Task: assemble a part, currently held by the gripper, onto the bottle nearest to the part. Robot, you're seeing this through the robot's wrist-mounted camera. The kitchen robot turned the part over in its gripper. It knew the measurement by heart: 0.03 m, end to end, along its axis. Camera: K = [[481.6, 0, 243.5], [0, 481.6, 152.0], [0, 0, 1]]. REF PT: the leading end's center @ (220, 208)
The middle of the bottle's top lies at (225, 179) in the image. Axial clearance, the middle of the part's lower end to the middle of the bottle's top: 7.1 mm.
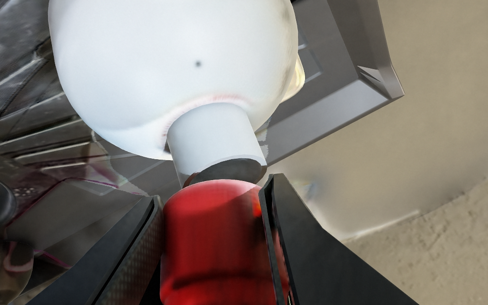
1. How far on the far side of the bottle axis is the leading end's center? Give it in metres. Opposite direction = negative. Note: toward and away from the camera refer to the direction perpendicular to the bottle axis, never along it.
-0.0006
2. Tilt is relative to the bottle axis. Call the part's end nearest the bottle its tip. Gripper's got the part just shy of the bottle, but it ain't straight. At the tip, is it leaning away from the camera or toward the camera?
Away
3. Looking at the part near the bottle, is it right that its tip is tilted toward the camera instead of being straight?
No
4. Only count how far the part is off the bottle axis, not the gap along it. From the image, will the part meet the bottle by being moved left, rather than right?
No
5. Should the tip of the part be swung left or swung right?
It should be swung left.
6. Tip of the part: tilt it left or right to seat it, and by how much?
Left by 13°
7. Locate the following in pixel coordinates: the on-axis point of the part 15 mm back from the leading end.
(223, 265)
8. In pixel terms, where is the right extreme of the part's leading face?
(277, 200)
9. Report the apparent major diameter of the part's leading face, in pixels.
115
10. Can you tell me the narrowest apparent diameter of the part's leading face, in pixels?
58
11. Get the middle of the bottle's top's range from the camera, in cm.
12.2 cm
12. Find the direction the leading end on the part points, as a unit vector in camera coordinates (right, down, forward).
[-0.08, -0.80, 0.59]
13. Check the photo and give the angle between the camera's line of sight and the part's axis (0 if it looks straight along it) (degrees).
60
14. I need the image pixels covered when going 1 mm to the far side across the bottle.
1.8
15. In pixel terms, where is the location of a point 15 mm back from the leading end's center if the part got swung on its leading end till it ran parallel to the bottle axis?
(239, 265)
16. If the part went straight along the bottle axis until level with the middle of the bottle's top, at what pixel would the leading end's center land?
(212, 183)
